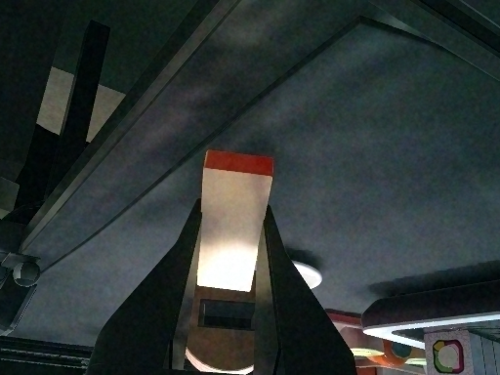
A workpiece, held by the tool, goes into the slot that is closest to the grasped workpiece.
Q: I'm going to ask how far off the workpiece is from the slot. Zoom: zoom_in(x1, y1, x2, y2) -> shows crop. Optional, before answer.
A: zoom_in(90, 145, 320, 375)
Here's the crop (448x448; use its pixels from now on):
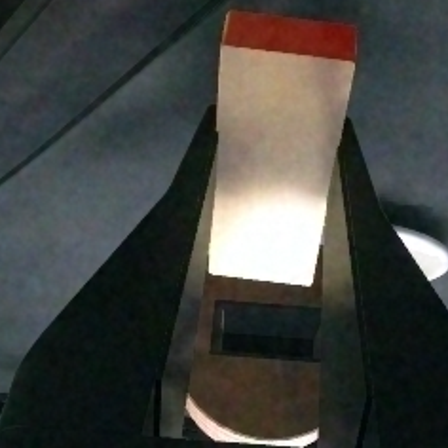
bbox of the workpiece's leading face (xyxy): [207, 240, 314, 286]
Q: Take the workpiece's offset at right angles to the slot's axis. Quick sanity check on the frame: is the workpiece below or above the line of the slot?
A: Above
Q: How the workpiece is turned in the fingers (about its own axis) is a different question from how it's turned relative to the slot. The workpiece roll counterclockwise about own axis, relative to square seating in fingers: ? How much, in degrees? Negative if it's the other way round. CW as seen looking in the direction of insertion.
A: -2
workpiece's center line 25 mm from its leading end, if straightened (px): (266, 232)
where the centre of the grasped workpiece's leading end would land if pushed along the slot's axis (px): (257, 290)
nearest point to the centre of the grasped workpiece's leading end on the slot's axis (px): (279, 307)
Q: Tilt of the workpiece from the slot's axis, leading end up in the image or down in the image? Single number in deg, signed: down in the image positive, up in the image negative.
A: 18
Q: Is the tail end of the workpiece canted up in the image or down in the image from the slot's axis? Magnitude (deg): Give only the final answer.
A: 18° up
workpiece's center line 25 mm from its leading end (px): (270, 200)
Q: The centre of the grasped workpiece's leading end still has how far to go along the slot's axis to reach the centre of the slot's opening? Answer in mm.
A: Hard to tell when looking along the axis: about 22 to 49 mm. A side view would settle it.
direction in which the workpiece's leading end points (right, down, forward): [-0.10, 0.68, 0.72]
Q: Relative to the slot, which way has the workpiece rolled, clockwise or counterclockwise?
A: clockwise
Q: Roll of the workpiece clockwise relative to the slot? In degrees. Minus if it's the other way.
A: 2
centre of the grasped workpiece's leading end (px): (262, 263)
